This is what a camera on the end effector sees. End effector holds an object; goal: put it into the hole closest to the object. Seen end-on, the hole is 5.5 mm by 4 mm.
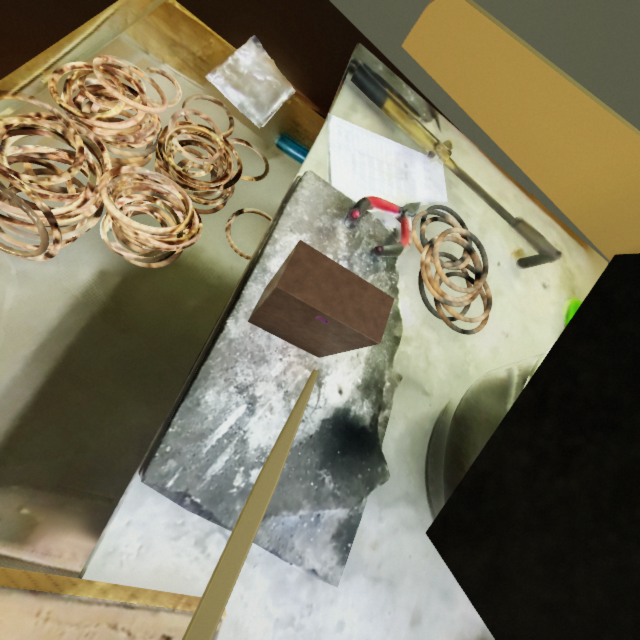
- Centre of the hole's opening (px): [322, 319]
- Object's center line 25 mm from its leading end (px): [289, 431]
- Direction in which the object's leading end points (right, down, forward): [0.39, -0.82, 0.42]
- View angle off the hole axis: 68°
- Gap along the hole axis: 23.3 mm
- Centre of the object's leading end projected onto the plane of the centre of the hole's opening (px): [335, 321]
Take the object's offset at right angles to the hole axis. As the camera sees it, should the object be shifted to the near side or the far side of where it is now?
the far side
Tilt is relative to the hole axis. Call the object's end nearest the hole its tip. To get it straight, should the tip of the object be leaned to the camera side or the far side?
Lean it 4° to the camera side.
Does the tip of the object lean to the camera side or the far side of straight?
It leans to the far side, by 4°.
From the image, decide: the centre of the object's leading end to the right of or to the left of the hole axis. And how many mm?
Right, 5.5 mm
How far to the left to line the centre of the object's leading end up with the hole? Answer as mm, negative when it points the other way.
5.5
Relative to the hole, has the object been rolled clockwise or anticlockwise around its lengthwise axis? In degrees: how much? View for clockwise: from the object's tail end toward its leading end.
Unclear from this view: probably between 33° clockwise and 11° anticlockwise. A closer look or another angle would help.
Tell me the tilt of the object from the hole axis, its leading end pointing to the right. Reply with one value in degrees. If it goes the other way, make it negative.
3
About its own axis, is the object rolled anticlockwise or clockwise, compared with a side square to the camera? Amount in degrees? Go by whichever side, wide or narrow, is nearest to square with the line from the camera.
Unclear from this view: probably between 22° clockwise and 22° anticlockwise. A closer look or another angle would help.
